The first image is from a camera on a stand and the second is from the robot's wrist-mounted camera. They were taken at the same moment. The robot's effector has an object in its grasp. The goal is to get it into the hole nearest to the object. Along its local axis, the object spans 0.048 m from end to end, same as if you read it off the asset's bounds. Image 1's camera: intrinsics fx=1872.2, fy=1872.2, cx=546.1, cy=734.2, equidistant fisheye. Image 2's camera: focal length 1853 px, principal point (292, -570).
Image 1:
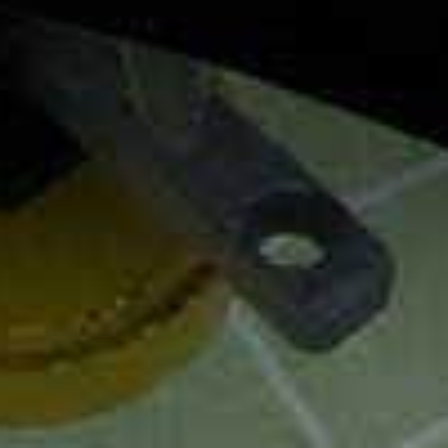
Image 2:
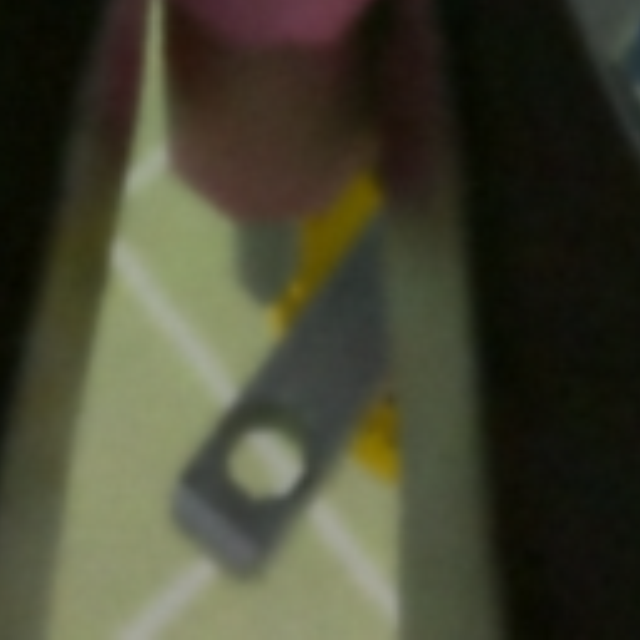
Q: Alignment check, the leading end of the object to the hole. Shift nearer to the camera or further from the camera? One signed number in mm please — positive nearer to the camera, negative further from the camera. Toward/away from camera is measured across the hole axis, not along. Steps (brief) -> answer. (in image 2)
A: Image 2: lower end at (265, 295), hole at (266, 450)
Image 1: lower end at (180, 143), hole at (293, 226)
Let g be the gap along the axis, d the offset away from image 2's camera, and s the offset to the right in image 2
s ≈ -0.3 mm
In image 2 it looks 10.9 mm out along the axis: 0.25 g + 0.97 d = 10.9
In image 1 it looks 5.3 mm out along the axis: 0.54 g + 0.07 d + 0.84 s = 5.3
Solving: g = 9.1 mm, d = 8.9 mm
Final answer: 8.9

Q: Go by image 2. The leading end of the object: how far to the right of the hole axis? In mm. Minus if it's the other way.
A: -0.3

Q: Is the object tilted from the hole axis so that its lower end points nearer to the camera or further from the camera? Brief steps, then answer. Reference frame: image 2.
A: If it were straight, the object would be seen about 18° from end-on
It's seen about 26° from end-on
Its rear end leans 26 - 18 = 8° further from the camera, so its lower end points nearer to the camera
Final answer: Nearer
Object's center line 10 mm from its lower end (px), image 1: (164, 58)
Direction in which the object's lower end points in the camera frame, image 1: [-0.05, 0.32, 0.95]
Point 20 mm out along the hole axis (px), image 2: (268, 372)
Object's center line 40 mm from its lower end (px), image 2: (272, 10)
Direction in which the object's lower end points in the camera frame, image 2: [-0.02, 0.77, 0.63]
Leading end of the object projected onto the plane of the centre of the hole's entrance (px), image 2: (265, 333)
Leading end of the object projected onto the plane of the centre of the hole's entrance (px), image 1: (179, 211)
